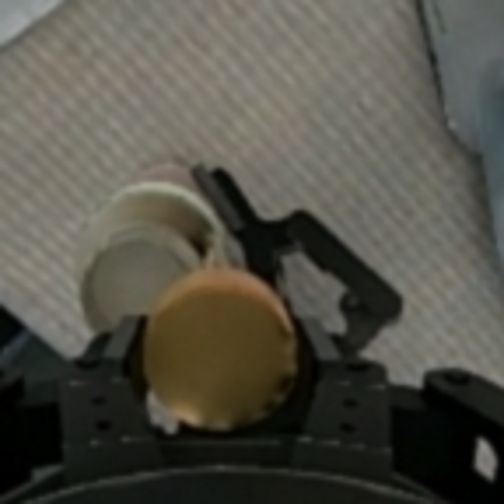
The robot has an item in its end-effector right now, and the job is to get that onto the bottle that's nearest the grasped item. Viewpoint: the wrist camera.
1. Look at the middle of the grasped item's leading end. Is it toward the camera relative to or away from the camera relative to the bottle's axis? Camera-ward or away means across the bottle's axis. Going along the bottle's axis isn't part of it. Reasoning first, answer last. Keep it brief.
Leading end at (219, 338), bottle at (139, 299)
Gap along the axis ≈ 6.3 mm
Pushed straight on, it lands at (218, 331)
Its miss has a component of 17.7 px away from the camera
Scale that way ≈ 3.28 px/mm
Offset = 17.7 / 3.28 = 5.4 mm
Answer: Away
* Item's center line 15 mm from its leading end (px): (219, 356)
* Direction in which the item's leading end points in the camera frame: [0.02, -0.31, 0.95]
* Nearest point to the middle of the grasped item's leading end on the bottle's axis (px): (136, 305)
